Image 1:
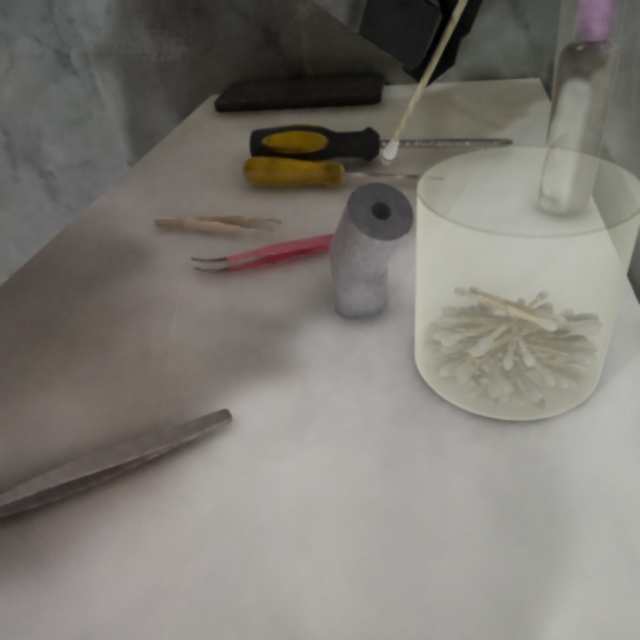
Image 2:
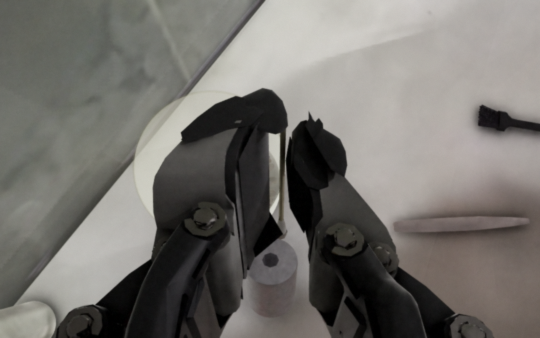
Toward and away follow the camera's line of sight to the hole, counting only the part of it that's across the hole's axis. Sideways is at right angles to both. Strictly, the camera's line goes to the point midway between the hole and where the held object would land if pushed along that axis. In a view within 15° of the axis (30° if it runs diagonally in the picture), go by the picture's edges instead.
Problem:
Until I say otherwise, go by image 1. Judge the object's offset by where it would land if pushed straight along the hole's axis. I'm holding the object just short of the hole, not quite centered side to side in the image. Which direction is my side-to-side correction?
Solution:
Rightward.
